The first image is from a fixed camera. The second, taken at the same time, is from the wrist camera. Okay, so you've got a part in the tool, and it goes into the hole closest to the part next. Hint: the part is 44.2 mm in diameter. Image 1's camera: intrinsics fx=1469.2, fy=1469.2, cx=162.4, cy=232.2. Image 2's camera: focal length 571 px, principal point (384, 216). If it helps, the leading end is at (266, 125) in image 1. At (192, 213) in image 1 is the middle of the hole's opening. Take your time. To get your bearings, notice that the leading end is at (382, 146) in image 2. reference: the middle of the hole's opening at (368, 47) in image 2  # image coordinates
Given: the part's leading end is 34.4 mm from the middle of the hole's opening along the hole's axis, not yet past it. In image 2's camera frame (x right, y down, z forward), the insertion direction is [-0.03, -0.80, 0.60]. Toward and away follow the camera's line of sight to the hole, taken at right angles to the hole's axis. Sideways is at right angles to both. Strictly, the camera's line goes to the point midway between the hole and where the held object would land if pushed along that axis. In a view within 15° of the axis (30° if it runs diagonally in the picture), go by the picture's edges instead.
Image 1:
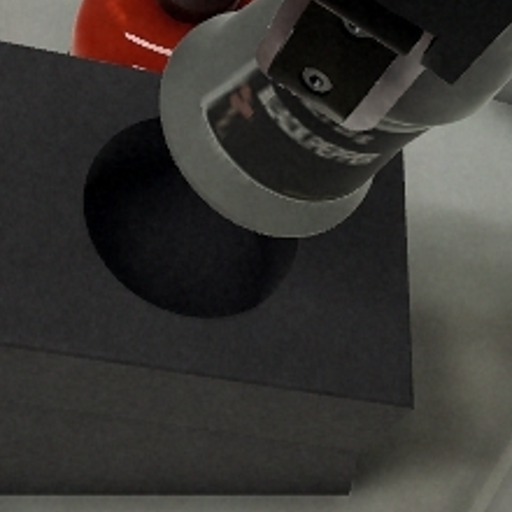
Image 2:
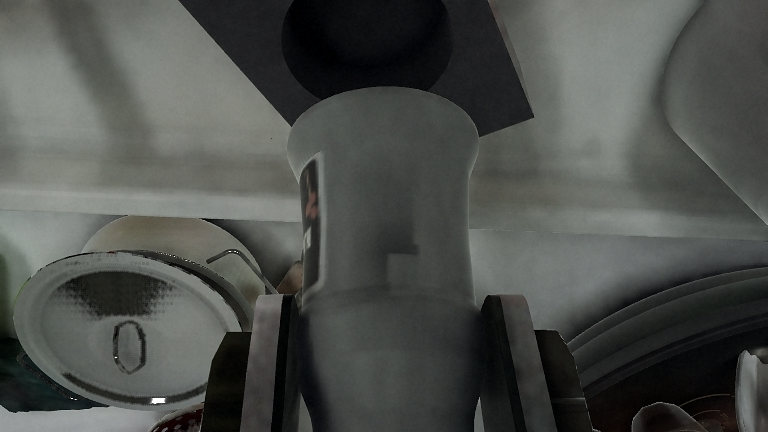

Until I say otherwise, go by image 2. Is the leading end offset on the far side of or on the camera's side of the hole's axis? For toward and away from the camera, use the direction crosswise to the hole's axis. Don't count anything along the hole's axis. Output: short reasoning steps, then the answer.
Image 2: leading end at (382, 146), hole at (368, 47)
Image 1: leading end at (266, 125), hole at (192, 213)
Let g be the gap along the axis, d the offset away from image 2's camera, and s the offset to the right in image 2
s ≈ 2.8 mm
In image 2 it looks 22.4 mm out along the axis: 0.6 g + 0.8 d - 0.01 s = 22.4
In image 1 it looks 2.2 mm across the axis (right is positive): 1.0 d - 0.03 s = 2.2
Solving: g = 34.3 mm, d = 2.3 mm
So: Far side
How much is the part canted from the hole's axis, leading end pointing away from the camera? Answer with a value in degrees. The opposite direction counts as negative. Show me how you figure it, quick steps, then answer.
If it were straight, the part would be seen about 46° from end-on
It's seen about 56° from end-on
Its tail end leans 56 - 46 = 10° away from the camera, so its leading end points towards the camera
So: -10
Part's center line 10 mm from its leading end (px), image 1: (293, 103)
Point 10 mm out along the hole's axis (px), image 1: (208, 191)
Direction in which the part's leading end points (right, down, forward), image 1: [-0.42, 0.34, 0.84]
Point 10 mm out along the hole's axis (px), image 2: (368, 71)
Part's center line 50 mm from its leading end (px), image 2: (390, 361)
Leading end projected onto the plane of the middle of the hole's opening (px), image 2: (378, 53)
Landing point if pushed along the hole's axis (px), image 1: (208, 210)
